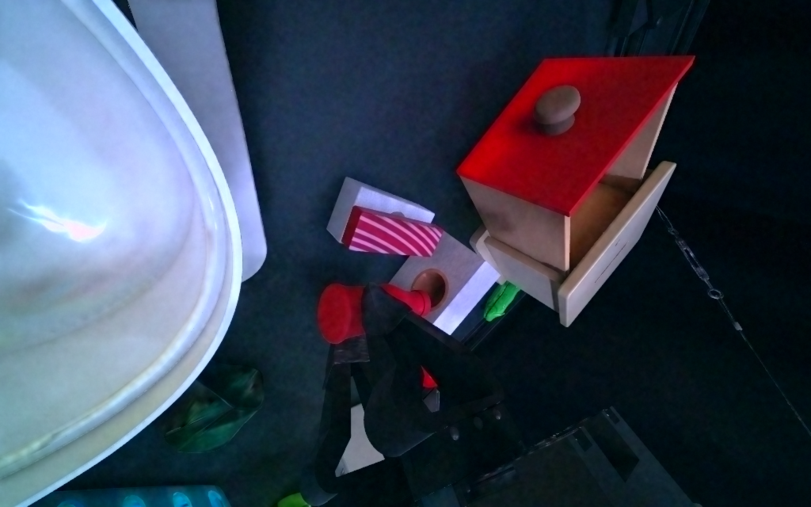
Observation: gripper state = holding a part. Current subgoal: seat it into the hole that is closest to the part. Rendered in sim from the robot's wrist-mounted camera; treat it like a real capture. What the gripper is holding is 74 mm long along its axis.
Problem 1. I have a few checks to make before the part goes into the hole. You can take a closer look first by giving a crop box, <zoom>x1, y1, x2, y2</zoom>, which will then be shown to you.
<zoom>300, 210, 470, 380</zoom>
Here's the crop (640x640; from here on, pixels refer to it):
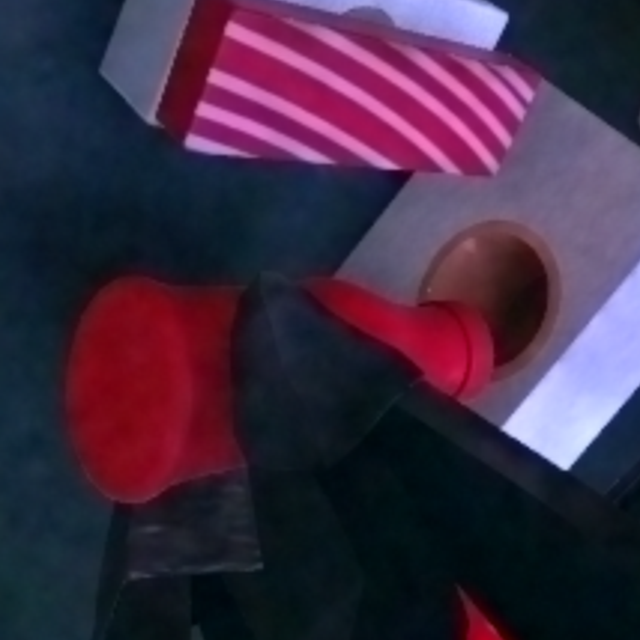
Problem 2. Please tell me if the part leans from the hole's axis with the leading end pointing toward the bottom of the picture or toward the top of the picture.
up
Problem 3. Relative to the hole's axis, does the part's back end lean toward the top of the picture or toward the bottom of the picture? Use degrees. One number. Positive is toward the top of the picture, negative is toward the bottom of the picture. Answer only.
-15
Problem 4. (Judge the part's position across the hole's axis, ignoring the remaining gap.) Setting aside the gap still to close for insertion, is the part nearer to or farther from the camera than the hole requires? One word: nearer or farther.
nearer
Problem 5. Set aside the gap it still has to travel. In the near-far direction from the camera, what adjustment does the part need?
Move it farther from the camera.
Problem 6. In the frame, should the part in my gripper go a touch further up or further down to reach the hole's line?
up
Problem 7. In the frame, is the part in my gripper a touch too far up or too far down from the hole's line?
down
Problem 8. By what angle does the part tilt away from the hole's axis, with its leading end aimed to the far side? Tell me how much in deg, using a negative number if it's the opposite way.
-5
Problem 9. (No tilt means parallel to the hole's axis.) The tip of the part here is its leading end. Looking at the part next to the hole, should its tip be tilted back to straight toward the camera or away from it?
Its tip should be tilted back away from the camera.
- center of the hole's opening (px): (485, 300)
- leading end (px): (455, 352)
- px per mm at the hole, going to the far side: 4.0
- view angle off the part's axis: 40°
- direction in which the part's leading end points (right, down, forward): [0.69, 0.08, 0.72]
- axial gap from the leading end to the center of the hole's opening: 0.0170 m
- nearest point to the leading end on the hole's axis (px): (444, 282)
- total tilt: 16°
